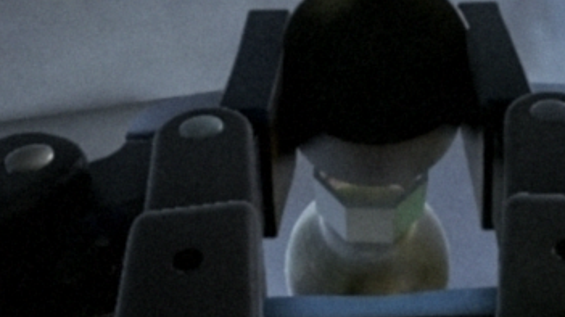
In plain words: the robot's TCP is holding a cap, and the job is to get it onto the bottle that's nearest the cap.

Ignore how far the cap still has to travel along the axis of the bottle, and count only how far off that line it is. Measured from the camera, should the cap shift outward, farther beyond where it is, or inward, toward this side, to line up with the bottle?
Outward
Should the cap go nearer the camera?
No
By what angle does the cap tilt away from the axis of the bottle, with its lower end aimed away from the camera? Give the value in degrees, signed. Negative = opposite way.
+7
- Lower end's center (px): (374, 104)
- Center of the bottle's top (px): (371, 156)
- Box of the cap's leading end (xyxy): [286, 28, 462, 188]
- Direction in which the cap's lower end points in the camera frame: [-0.03, 0.49, 0.87]
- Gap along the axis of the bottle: 0.0319 m
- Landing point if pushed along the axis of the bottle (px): (373, 190)
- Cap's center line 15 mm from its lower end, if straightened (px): (375, 52)
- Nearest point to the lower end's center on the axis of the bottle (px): (372, 67)
